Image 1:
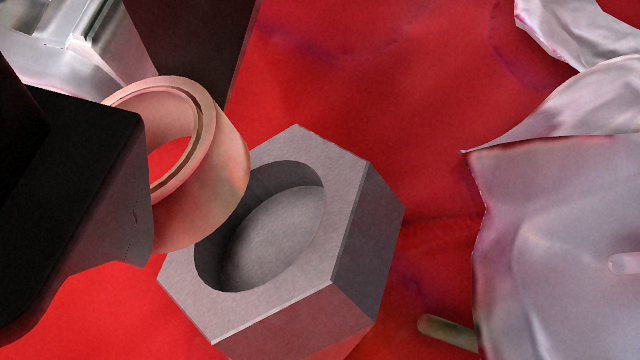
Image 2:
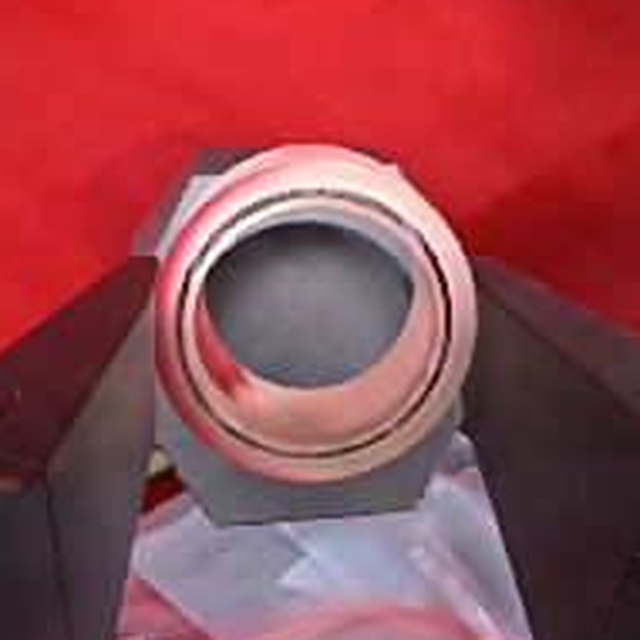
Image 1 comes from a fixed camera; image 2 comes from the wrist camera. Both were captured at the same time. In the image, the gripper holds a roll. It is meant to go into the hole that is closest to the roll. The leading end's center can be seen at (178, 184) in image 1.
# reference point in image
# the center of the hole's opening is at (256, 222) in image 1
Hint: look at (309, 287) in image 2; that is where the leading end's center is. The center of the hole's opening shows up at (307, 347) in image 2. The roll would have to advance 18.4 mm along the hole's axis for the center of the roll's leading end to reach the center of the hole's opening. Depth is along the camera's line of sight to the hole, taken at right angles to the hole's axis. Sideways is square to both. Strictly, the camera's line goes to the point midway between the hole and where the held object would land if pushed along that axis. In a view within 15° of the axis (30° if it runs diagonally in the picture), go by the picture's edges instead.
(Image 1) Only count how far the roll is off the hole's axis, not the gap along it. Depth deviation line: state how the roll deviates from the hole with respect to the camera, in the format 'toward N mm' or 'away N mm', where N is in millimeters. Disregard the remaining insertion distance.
away 7.5 mm

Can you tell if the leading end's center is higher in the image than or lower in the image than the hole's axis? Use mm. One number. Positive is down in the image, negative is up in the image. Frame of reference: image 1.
5.8

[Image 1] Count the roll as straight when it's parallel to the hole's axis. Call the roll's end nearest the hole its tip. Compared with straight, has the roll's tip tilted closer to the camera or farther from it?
Farther from the camera.
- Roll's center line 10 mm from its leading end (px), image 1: (155, 161)
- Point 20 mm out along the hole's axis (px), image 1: (205, 174)
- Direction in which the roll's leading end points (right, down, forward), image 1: [0.33, 0.51, 0.79]
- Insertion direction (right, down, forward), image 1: [0.51, 0.57, 0.64]
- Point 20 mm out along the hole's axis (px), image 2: (323, 361)
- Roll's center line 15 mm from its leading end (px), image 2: (315, 321)
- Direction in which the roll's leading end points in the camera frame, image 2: [0.04, -0.16, 0.99]
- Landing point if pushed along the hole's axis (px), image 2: (296, 284)
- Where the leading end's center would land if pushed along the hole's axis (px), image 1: (226, 227)
